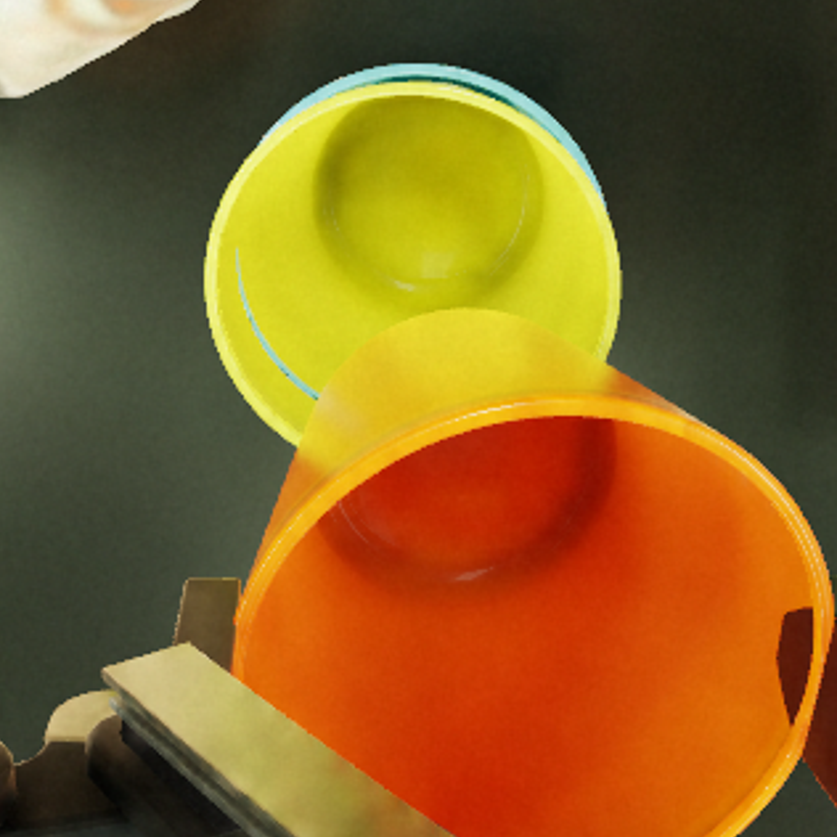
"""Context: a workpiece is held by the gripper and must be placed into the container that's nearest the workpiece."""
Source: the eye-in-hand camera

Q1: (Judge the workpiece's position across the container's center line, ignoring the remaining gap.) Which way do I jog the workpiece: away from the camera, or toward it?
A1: toward
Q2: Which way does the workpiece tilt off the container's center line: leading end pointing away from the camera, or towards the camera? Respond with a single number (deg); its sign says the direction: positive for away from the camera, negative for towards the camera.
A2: 4
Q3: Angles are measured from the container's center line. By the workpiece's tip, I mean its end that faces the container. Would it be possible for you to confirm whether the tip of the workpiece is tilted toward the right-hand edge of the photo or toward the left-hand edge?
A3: It is tilted toward the left-hand edge.
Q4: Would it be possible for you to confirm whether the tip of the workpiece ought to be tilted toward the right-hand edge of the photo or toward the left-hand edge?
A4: It ought to be tilted toward the right-hand edge.
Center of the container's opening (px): (410, 293)
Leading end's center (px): (458, 452)
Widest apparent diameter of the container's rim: 393 px
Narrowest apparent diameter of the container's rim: 376 px
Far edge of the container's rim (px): (394, 473)
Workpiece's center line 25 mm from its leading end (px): (476, 507)
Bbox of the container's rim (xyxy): [215, 96, 607, 474]
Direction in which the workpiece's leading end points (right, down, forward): [-0.01, -0.28, 0.96]
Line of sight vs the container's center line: 17°
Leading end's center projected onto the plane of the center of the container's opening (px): (459, 428)
